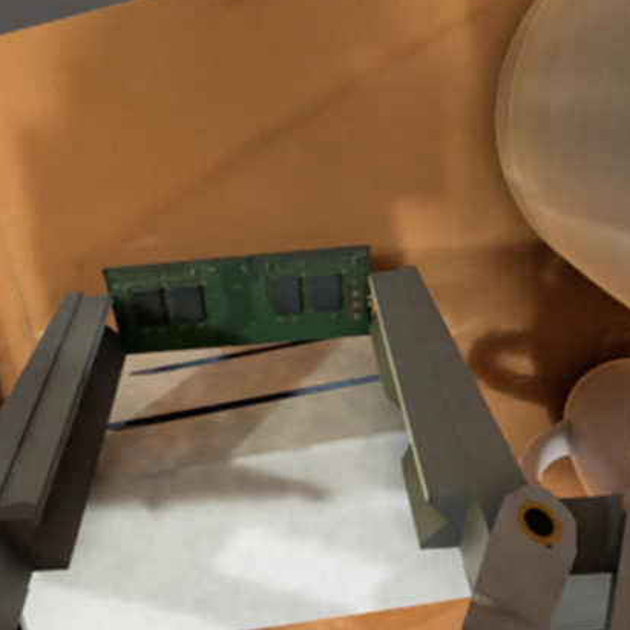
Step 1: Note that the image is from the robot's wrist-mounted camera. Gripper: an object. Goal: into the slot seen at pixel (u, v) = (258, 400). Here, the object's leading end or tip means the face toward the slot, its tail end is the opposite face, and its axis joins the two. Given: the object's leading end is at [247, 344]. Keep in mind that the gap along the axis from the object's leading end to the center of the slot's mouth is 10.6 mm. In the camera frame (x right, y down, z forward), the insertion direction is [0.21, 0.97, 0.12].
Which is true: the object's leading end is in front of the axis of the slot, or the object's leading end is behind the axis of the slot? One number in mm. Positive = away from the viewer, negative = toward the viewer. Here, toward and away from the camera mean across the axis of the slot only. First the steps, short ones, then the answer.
Leading end at [247, 344], slot at [258, 400]
Gap along the axis ≈ 10.6 mm
Pushed straight in, it lands at [255, 379]
Its miss has a component of 21.6 px away from the viewer
Scale that way ≈ 1.81 px/mm
Offset = 21.6 / 1.81 = 11.9 mm
Answer: 11.9
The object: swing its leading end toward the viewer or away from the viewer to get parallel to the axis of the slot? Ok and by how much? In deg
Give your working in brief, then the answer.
If it were straight, the object would be seen about 67° from end-on
It's seen about 51° from end-on
Its tail end leans 67 - 51 = 16° toward the viewer, so its leading end points away from the viewer
Answer: Toward, 16°
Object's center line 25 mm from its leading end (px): [236, 268]
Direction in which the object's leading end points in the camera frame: [0.10, 0.92, 0.38]
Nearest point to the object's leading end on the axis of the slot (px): [249, 363]
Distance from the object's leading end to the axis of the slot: 12.0 mm
